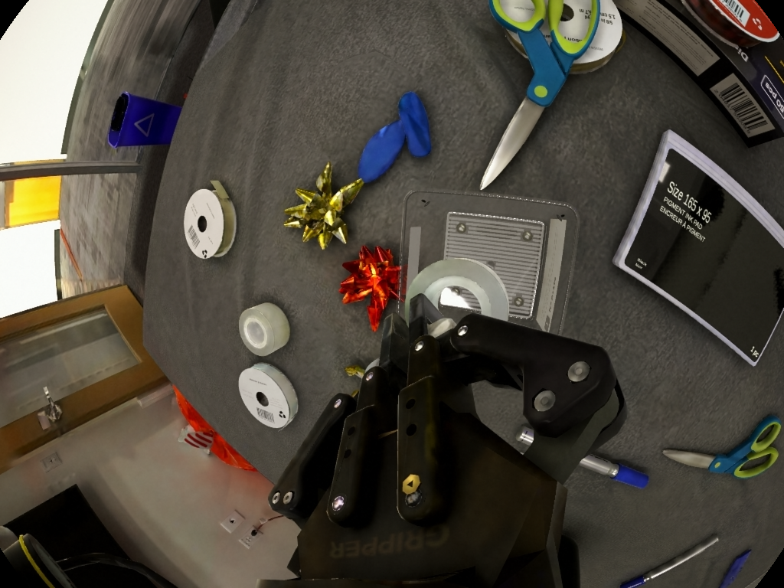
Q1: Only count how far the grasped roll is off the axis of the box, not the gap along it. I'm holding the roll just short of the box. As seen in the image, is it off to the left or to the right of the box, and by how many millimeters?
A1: To the left, 10 mm

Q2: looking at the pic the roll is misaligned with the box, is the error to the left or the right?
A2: to the left

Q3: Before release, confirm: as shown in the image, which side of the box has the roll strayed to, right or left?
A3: Left

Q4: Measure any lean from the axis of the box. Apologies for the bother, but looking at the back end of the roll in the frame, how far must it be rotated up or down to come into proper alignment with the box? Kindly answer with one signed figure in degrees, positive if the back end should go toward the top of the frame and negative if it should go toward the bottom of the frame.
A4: -6°

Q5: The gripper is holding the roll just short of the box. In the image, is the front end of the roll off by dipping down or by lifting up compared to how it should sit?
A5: down

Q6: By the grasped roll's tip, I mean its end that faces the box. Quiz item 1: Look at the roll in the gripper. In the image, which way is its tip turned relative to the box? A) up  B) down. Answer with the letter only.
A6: B

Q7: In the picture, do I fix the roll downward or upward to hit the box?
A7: Fix it upward in the picture.

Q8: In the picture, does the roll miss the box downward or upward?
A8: It misses downward in the picture.
